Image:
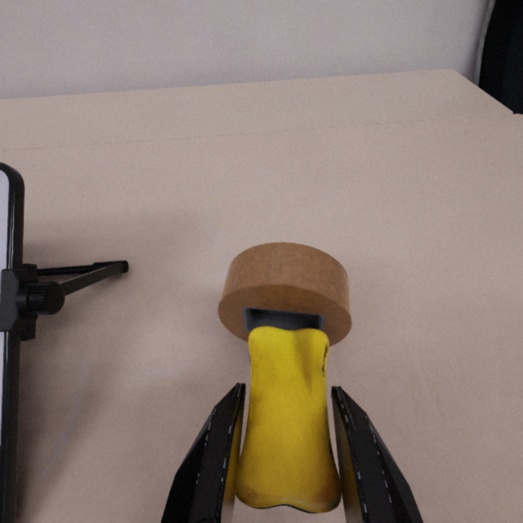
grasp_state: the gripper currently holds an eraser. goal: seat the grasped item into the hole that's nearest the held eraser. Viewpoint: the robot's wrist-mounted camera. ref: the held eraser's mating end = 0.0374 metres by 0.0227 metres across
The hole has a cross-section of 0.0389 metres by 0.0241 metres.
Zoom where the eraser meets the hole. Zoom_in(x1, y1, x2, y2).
zoom_in(140, 243, 420, 523)
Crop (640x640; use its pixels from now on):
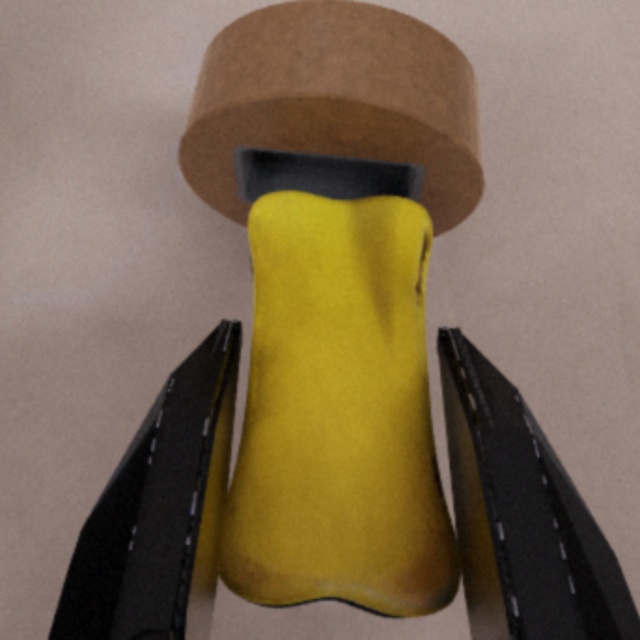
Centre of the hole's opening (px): [326, 185]
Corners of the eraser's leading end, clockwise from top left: [262, 184], [418, 191], [404, 237], [266, 230]
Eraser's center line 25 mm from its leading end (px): [336, 332]
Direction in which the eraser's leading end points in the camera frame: [0.06, -0.77, 0.63]
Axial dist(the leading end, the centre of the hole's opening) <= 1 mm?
No
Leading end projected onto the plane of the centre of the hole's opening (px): [340, 179]
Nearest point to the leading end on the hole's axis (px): [323, 217]
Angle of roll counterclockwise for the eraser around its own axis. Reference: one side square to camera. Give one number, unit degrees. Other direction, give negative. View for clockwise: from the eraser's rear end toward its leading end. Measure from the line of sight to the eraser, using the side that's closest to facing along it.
-2.3
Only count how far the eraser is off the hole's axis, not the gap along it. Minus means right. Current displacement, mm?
-3.0 mm
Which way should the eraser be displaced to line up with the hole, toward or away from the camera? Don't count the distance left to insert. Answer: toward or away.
away
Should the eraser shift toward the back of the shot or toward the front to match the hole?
Toward the back
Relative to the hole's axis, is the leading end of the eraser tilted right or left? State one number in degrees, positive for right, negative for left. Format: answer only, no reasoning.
-4.3
